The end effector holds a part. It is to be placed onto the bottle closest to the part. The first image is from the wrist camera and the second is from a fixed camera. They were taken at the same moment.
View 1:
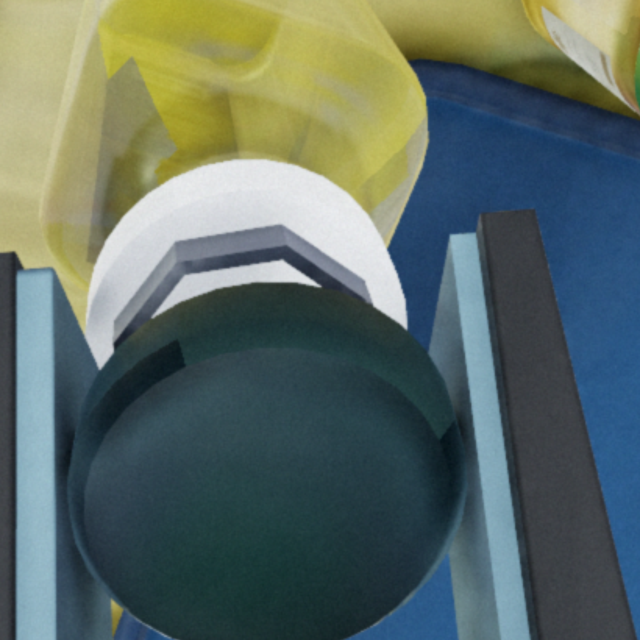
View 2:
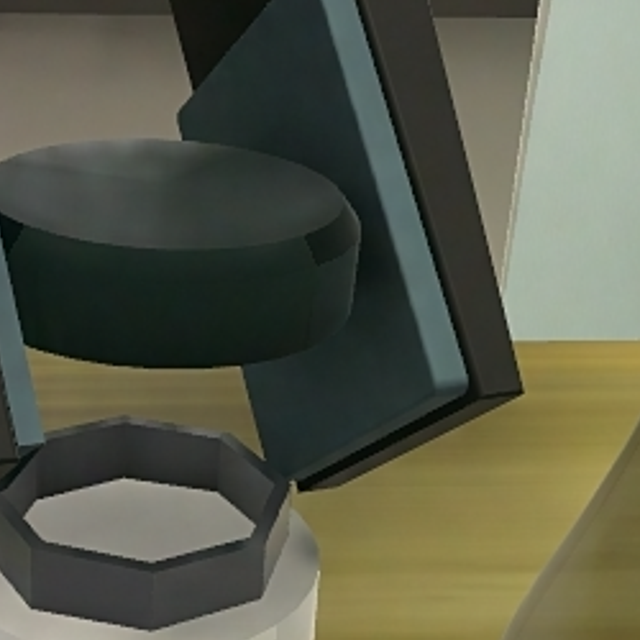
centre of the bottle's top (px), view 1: (249, 372)
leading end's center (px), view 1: (263, 453)
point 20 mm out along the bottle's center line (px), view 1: (264, 479)
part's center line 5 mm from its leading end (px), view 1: (264, 485)
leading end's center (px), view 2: (152, 294)
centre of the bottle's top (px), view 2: (137, 486)
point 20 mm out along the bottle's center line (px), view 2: (143, 274)
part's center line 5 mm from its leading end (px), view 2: (157, 236)
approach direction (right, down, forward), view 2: [0.00, 0.91, 0.42]
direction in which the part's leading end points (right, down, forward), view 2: [-0.06, 0.91, 0.41]
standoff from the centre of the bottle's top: 19 mm
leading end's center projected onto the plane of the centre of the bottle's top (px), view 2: (145, 497)
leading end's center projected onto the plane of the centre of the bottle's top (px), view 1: (248, 354)
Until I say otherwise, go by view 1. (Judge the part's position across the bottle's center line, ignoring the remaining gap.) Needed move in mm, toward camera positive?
-2 mm
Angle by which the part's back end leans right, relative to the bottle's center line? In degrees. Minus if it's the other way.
-3
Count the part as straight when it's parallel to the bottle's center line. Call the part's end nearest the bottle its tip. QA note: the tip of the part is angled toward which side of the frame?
Right
